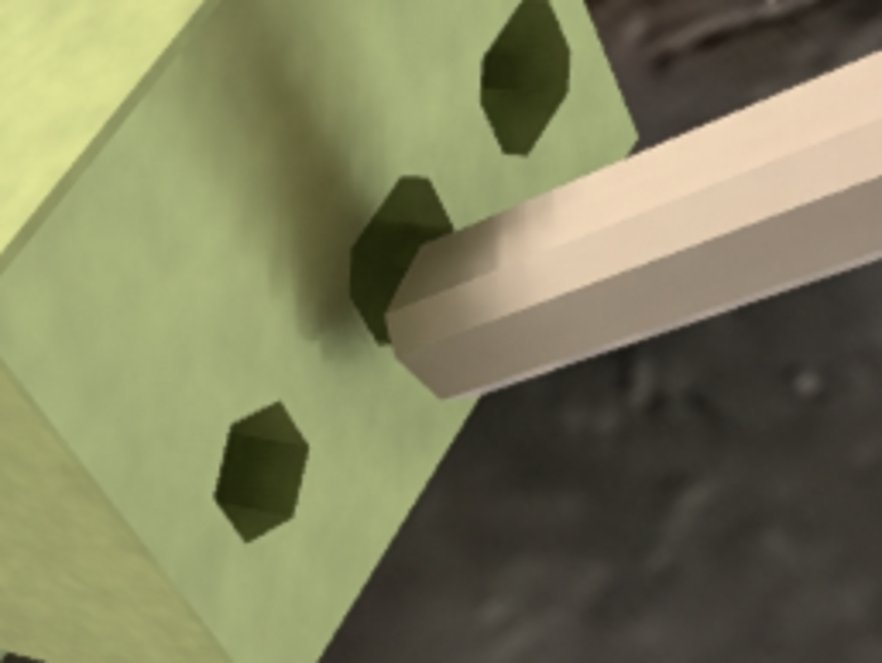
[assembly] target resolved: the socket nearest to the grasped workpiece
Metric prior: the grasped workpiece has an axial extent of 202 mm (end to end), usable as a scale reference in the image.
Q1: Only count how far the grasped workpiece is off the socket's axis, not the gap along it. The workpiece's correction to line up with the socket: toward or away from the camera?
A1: Away

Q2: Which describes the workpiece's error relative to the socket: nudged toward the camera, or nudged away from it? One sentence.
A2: It's nudged toward the camera.

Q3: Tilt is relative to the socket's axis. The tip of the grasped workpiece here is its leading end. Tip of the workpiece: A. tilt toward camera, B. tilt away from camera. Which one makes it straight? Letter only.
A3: A

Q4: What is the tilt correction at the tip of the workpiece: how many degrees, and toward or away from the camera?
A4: 14° toward the camera

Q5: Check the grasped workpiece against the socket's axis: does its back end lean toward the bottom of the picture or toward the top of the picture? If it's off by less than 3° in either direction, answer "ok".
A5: up

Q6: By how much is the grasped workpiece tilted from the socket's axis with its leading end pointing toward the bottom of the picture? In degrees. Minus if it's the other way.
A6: 20
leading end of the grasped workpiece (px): x=446, y=321
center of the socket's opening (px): x=403, y=261
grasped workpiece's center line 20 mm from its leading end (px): x=664, y=238
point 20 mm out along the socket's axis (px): x=652, y=292
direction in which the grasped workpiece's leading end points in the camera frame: [-0.71, 0.22, 0.67]
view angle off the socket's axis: 53°
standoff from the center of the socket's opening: 6.5 mm
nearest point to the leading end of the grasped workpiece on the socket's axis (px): x=480, y=270
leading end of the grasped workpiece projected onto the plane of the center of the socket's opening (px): x=368, y=310
